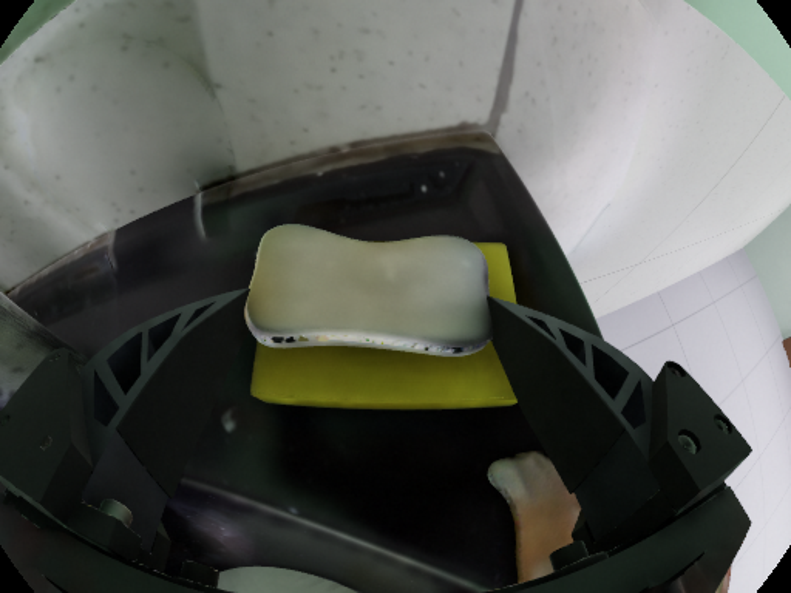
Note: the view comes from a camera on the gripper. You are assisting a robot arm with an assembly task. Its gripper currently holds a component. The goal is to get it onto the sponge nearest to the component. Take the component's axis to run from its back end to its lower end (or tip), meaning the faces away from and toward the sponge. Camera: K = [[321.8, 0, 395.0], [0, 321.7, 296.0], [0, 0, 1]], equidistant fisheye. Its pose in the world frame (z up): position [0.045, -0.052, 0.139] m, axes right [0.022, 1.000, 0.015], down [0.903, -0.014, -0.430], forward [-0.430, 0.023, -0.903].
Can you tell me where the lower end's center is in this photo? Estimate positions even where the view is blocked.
(373, 297)

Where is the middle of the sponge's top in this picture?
(389, 313)

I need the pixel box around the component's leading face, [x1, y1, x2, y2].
[252, 245, 487, 355]

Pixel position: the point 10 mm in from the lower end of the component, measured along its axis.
(374, 282)

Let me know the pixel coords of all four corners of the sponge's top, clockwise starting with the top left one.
(274, 240), (506, 241), (530, 399), (248, 397)

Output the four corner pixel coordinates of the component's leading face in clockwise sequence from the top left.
(274, 245), (472, 256), (487, 355), (252, 346)

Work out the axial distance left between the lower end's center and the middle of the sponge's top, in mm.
9 mm

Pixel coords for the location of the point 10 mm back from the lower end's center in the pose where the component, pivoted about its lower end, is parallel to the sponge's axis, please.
(371, 284)

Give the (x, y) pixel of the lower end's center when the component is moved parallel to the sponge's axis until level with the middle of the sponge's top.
(374, 306)

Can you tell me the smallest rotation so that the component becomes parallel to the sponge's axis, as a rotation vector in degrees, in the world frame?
[6, 4, 0]

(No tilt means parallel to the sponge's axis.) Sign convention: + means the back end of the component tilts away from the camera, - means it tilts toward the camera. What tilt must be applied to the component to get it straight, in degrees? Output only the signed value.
-3.9

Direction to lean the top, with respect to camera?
Toward the camera.

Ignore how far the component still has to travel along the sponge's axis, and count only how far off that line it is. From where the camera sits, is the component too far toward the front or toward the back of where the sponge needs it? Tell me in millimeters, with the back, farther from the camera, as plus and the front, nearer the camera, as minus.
+3 mm

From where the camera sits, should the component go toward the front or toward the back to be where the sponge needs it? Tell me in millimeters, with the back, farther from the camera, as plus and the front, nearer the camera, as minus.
-3 mm

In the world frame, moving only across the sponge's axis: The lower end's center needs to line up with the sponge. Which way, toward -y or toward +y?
+y

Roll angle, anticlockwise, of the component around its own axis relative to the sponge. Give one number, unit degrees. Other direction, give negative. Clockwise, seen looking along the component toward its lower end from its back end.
0.3

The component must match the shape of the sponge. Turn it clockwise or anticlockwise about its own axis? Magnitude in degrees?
clockwise, 0.3°

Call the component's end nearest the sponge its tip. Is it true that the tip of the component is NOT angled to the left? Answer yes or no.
no

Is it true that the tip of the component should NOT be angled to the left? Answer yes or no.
yes

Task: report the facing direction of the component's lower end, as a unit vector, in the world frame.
[0.07, -0.10, -0.99]

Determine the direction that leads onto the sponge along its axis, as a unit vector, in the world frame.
[0.00, 0.00, -1.00]

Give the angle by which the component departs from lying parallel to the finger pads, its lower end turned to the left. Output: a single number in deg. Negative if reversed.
0.1

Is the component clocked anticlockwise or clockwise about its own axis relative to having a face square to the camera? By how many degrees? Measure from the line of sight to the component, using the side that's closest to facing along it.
anticlockwise, 4.1°
